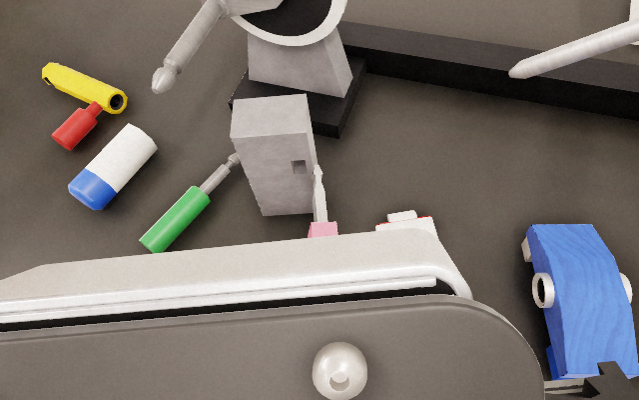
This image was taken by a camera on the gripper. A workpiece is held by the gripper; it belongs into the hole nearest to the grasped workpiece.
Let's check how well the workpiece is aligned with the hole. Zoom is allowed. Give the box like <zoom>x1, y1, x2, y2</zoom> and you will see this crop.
<zoom>250, 120, 360, 230</zoom>
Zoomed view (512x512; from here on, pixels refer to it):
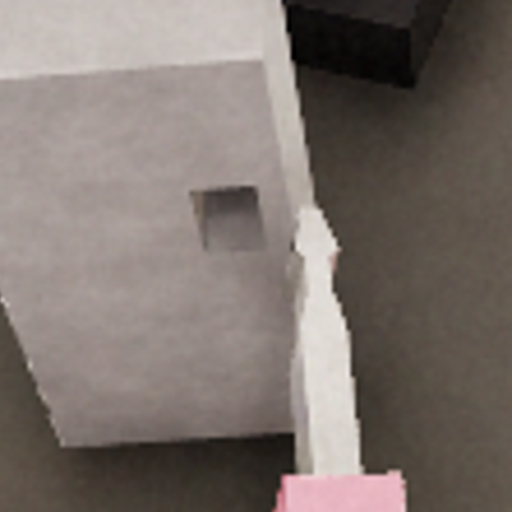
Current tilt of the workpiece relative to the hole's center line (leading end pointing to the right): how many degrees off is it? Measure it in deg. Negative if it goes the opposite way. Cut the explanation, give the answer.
-3
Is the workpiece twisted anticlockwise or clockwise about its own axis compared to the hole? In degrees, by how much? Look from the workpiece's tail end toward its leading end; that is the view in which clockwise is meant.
clockwise, 13°
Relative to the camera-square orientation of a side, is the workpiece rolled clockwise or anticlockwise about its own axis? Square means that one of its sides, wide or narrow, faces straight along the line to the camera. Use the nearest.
clockwise
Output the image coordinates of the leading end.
(305, 223)
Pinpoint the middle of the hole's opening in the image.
(229, 220)
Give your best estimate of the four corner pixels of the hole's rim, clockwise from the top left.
(189, 190), (255, 185), (268, 249), (205, 254)
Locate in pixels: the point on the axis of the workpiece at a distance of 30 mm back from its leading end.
(327, 463)
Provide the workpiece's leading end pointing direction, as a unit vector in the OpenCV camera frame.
[-0.08, -0.86, 0.50]
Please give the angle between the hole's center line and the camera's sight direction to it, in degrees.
55°
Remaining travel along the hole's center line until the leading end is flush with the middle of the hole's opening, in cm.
0.05 cm
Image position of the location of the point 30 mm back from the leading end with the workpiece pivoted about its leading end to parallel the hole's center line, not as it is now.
(311, 461)
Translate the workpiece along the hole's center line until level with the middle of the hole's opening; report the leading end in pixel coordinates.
(305, 219)
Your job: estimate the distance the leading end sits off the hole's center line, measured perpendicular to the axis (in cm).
0.85 cm
